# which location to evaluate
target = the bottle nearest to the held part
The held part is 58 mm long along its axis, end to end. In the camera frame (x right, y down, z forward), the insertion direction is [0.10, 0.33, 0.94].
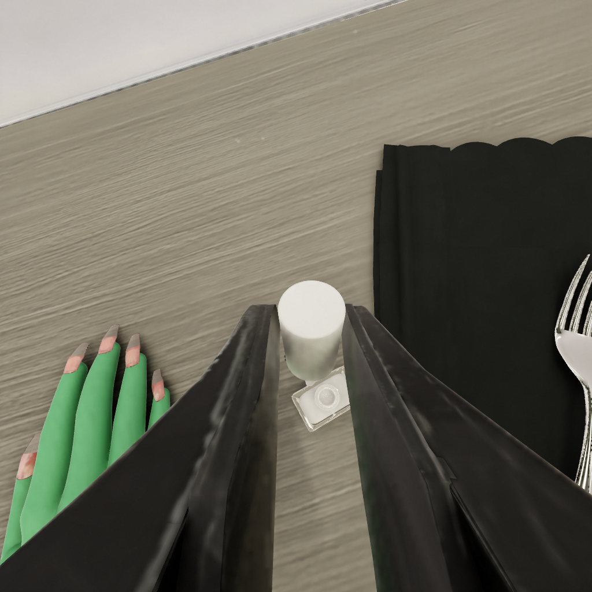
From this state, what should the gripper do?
Swing the held part's top 4° left and 13° toward the bottom of the picture, pivoting on its lower end. Shift the held part 5.9 mm right and 4.3 mm toward the bottom of the picture. Then push it straight in.
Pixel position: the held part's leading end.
(310, 383)
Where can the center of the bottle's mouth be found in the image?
(326, 397)
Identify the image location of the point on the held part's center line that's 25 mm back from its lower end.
(310, 359)
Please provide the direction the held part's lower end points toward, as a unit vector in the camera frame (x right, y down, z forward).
[0.04, 0.55, 0.84]
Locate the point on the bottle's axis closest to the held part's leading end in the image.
(326, 395)
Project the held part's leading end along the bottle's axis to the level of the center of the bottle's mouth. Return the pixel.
(314, 387)
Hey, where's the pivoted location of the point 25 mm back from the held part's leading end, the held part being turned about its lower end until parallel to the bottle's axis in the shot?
(305, 377)
